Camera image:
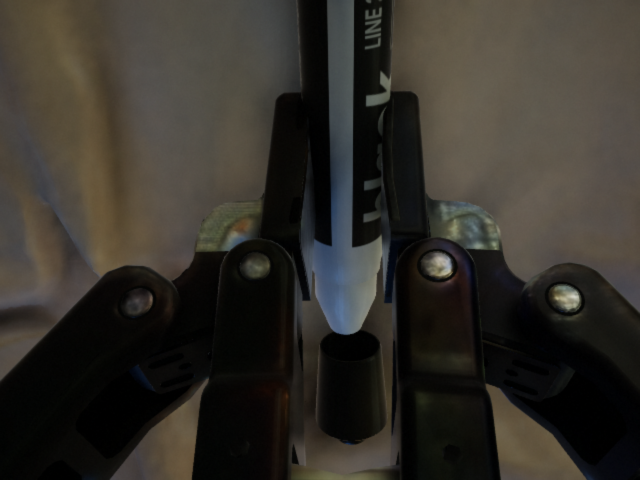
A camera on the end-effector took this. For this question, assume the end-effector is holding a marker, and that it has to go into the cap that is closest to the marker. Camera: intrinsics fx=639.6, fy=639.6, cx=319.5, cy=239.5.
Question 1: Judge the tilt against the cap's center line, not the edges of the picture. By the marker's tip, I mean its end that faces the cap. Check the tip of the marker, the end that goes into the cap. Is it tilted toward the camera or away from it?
Away from it
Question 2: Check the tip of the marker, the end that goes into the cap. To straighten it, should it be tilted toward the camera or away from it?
Toward the camera
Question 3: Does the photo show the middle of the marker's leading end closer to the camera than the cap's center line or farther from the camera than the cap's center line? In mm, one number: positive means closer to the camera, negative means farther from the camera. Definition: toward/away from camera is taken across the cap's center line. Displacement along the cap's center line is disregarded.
3
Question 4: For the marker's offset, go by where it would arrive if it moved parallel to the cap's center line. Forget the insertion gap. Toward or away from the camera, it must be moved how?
Away from the camera
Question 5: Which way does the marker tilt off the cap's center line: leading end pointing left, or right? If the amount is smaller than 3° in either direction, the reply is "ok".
ok
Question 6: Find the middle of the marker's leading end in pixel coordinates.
(345, 323)
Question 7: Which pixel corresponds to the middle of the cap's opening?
(350, 344)
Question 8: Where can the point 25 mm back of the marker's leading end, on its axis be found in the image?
(345, 239)
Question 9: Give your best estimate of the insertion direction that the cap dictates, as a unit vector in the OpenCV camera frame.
[0.04, 0.91, 0.40]
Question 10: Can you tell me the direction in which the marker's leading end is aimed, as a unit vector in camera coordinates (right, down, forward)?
[0.02, 0.83, 0.56]
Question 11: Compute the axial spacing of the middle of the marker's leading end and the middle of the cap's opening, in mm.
8
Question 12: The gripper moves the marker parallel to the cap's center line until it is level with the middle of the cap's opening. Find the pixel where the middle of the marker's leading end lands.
(346, 351)
